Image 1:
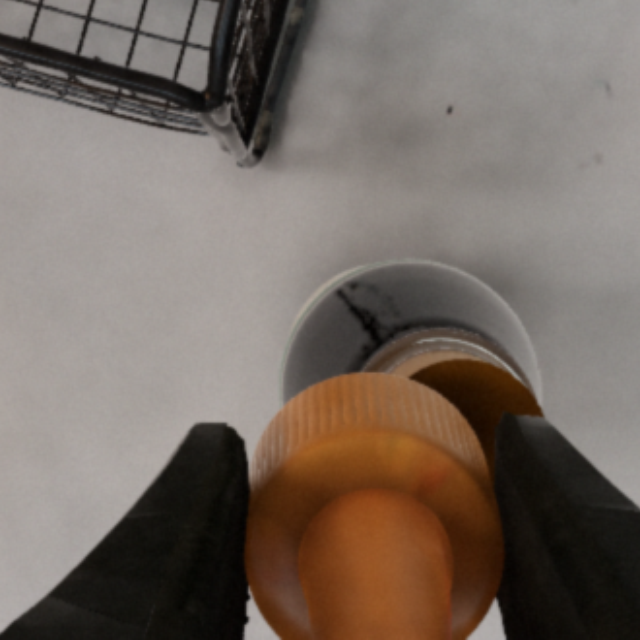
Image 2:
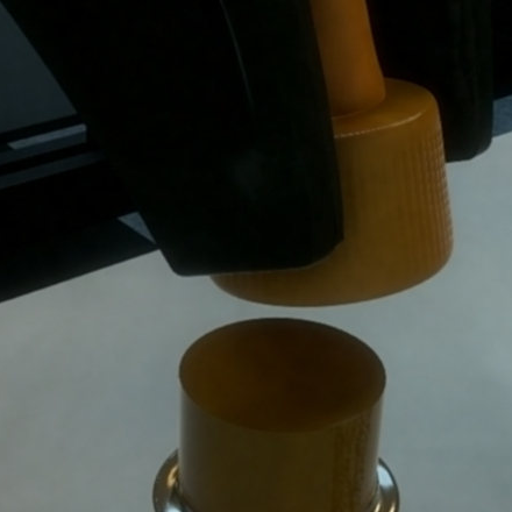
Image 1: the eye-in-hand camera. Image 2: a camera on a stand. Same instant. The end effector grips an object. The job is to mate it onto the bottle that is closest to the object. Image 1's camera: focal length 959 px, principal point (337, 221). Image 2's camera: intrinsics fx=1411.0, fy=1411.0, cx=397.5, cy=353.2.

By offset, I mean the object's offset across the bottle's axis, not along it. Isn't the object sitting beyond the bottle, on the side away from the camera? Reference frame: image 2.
Yes

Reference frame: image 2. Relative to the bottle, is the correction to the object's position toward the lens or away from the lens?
Toward the lens

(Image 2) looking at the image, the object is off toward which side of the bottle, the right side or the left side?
the right side

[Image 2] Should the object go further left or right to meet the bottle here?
left

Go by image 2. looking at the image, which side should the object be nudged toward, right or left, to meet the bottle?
left

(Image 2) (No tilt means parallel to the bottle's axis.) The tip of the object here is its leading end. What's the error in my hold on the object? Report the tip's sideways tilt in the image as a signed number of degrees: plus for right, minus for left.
9°

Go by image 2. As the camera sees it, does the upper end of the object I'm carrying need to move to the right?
Yes

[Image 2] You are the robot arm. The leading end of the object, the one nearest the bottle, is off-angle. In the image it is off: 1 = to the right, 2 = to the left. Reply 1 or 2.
1

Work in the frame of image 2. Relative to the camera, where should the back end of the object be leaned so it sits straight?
Toward the camera

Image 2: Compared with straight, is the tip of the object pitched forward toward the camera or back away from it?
The tip is pitched forward toward the camera.

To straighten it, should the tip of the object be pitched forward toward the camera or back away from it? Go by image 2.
The tip should be pitched back away from the camera.
